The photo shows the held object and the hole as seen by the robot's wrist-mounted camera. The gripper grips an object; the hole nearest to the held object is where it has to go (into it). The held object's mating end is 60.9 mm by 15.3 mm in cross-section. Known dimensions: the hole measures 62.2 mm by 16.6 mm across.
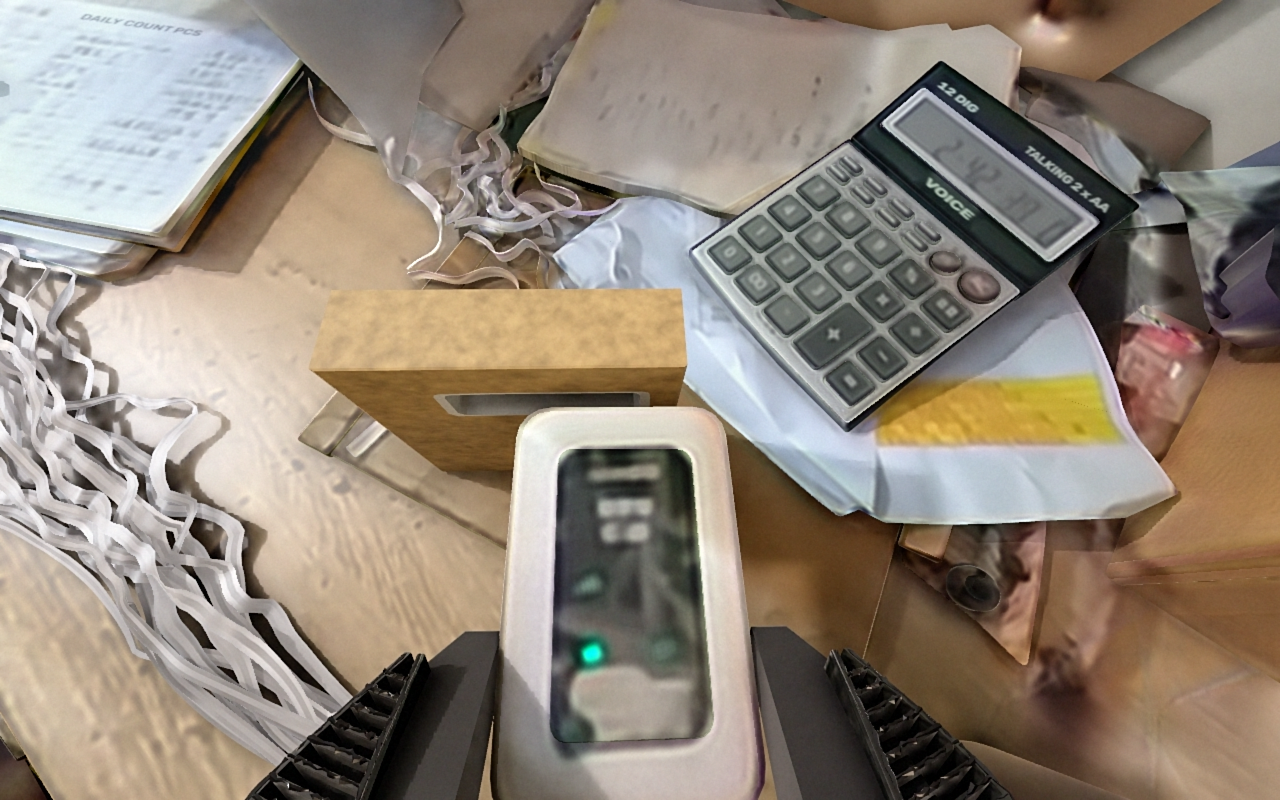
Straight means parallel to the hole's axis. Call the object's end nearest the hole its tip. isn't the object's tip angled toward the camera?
yes
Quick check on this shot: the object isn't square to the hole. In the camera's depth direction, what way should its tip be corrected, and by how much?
Away from the camera, 2°
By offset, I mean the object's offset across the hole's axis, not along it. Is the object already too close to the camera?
Yes
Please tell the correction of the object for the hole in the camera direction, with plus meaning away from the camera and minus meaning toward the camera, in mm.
+12.3 mm
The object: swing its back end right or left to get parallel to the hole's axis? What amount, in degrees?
0°
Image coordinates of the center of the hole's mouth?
[546, 404]
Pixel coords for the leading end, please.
[621, 412]
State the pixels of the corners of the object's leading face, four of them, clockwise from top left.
[534, 405], [706, 402], [699, 418], [541, 421]
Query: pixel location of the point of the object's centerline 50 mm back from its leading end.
[624, 587]
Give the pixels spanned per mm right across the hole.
3.1
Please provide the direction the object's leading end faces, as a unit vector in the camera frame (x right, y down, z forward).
[-0.03, -0.92, 0.38]
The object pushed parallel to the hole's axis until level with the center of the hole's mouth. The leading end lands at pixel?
[621, 389]
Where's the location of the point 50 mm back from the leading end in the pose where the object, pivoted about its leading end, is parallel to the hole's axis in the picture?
[624, 587]
